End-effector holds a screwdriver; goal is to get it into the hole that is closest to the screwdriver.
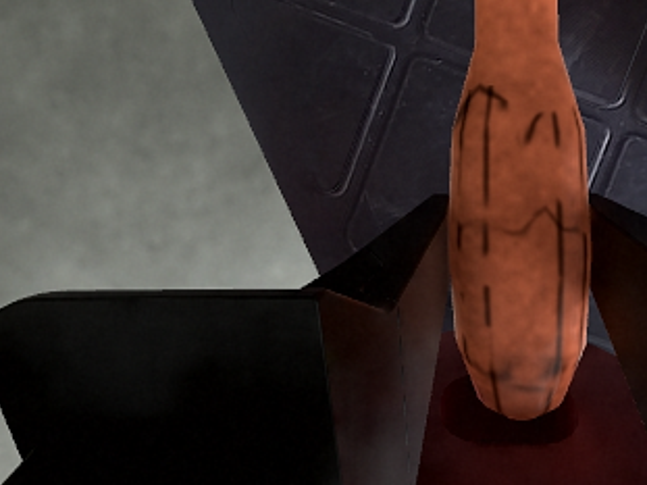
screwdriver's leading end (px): [519, 403]
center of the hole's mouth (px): [507, 405]
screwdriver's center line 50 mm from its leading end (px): [517, 194]
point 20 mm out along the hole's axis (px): [507, 322]

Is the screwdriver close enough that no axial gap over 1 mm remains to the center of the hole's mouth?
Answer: yes
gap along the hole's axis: 1 mm
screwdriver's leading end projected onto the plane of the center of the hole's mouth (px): [519, 407]
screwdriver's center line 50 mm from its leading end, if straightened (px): [518, 191]

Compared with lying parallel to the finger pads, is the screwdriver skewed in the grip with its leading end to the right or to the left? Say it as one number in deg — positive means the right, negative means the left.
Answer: 0.4

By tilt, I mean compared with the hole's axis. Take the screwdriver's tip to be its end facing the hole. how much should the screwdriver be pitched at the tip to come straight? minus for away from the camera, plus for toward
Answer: +3.8°

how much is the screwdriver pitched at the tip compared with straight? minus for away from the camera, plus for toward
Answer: -3.8°

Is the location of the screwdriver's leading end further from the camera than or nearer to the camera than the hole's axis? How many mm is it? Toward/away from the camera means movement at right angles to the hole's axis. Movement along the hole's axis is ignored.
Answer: nearer, 1 mm
